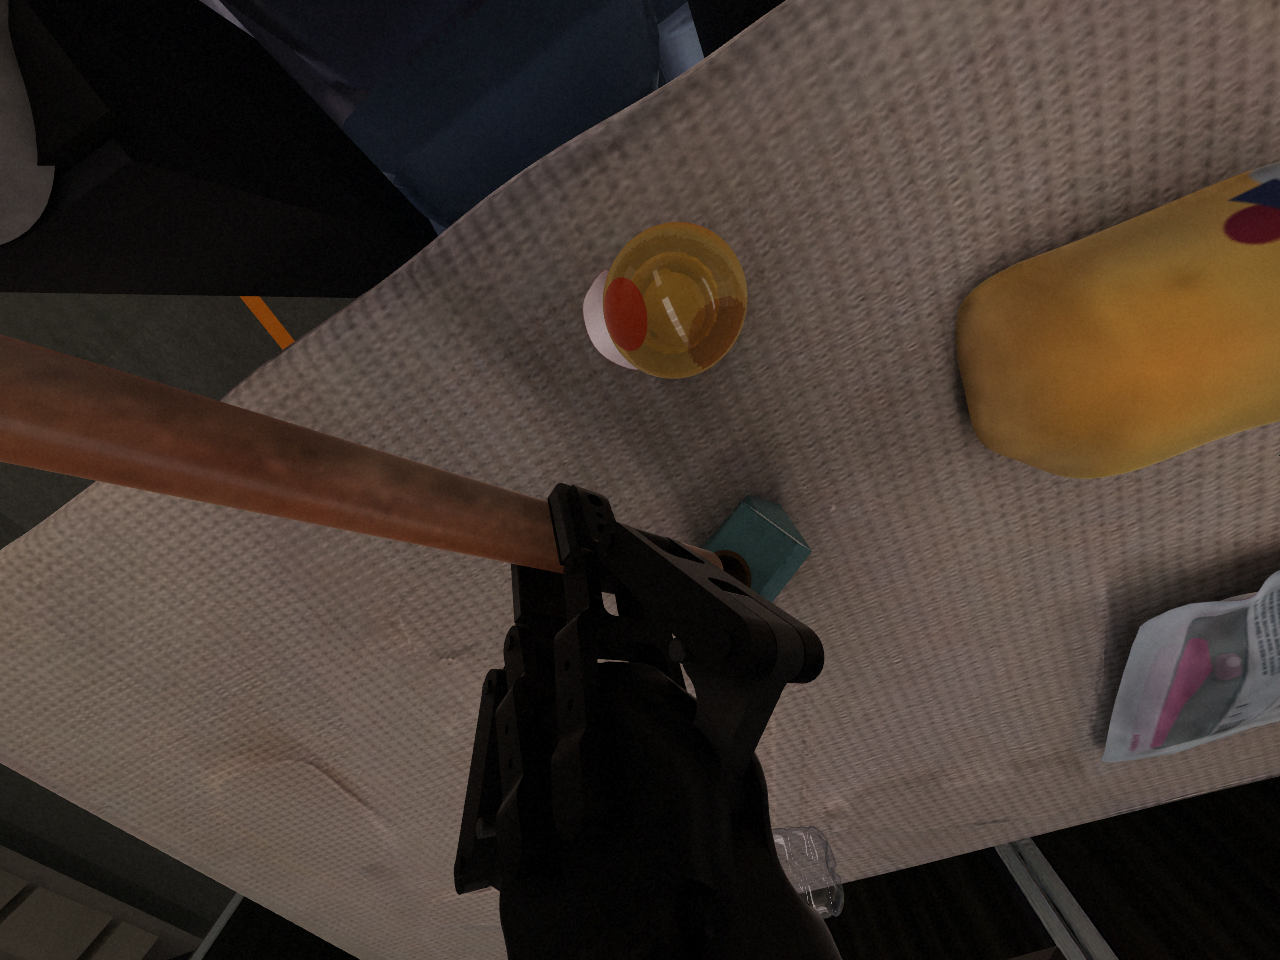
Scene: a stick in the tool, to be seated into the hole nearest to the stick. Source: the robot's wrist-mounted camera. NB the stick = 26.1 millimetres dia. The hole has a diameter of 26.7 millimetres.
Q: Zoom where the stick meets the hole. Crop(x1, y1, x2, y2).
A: crop(670, 530, 770, 630)
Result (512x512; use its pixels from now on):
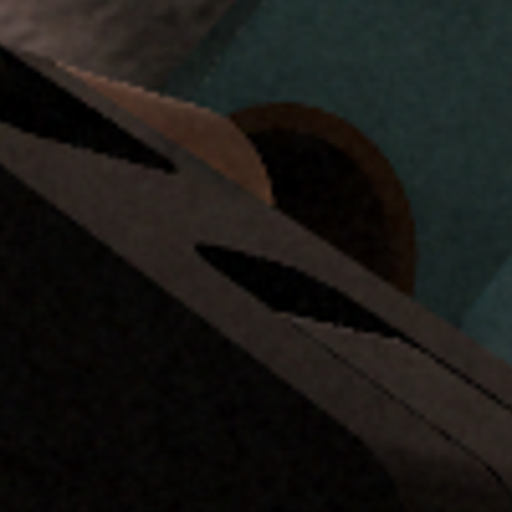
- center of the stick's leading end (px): (178, 234)
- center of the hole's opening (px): (273, 254)
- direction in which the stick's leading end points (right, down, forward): [0.77, 0.30, 0.56]
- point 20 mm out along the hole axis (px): (176, 227)
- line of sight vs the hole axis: 29°
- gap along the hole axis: 14 mm
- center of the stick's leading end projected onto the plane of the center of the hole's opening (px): (244, 252)
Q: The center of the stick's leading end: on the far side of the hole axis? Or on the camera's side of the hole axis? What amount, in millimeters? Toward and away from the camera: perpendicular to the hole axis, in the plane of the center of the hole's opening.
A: far side, 3 mm
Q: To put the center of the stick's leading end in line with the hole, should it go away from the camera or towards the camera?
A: towards
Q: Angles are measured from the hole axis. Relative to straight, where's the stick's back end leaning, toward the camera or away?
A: It's leaning away from the camera.
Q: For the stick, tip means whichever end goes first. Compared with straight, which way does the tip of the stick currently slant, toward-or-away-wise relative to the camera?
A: Toward the camera
